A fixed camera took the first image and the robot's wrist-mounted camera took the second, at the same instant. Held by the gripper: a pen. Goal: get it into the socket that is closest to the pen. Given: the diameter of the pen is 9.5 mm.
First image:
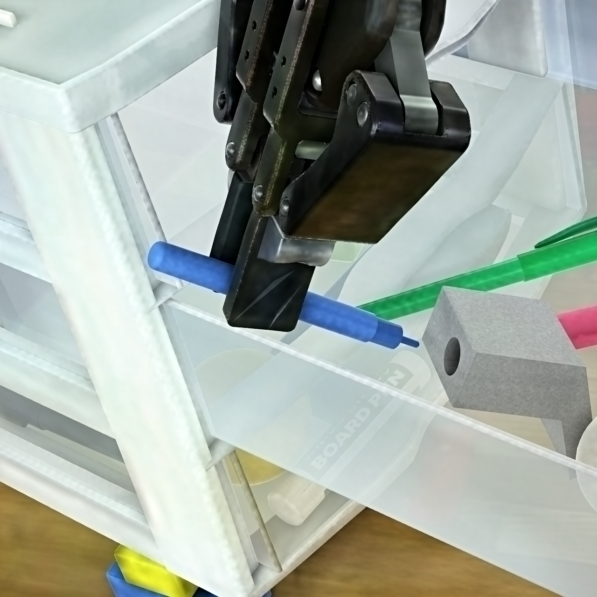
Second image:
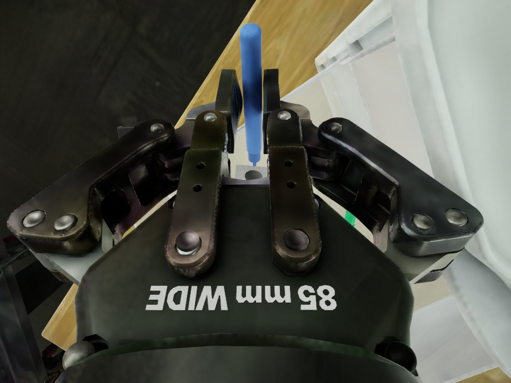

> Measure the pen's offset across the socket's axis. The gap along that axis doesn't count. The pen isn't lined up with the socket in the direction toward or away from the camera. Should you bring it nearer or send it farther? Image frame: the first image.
Farther

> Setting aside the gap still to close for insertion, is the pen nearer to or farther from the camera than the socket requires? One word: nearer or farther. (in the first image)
nearer

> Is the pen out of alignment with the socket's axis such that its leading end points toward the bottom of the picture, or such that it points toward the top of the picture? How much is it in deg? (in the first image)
9° down

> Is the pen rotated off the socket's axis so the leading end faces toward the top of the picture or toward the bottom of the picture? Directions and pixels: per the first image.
Down

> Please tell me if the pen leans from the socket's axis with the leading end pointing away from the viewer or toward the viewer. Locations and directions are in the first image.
Away

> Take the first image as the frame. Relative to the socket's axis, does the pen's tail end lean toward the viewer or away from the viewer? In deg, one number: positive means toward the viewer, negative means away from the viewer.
13
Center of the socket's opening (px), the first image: (452, 356)
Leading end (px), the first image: (418, 345)
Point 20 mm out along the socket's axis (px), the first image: (394, 348)
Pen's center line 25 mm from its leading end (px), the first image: (356, 323)
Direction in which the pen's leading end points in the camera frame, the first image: [0.82, 0.28, 0.51]
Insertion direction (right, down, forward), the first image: [0.94, 0.13, 0.32]
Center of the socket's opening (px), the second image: (253, 176)
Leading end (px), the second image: (254, 165)
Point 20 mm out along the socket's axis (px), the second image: (256, 154)
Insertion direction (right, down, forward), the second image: [-0.10, 0.67, 0.74]
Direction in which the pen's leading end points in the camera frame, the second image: [0.01, 0.47, 0.88]
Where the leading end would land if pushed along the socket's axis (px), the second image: (252, 179)
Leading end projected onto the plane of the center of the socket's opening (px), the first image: (455, 350)

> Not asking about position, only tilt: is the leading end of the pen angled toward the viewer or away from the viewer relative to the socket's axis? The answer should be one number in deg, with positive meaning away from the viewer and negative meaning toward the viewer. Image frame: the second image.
15

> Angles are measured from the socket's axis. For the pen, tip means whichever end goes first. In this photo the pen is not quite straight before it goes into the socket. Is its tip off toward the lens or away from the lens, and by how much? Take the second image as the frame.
Away from the lens, 15°
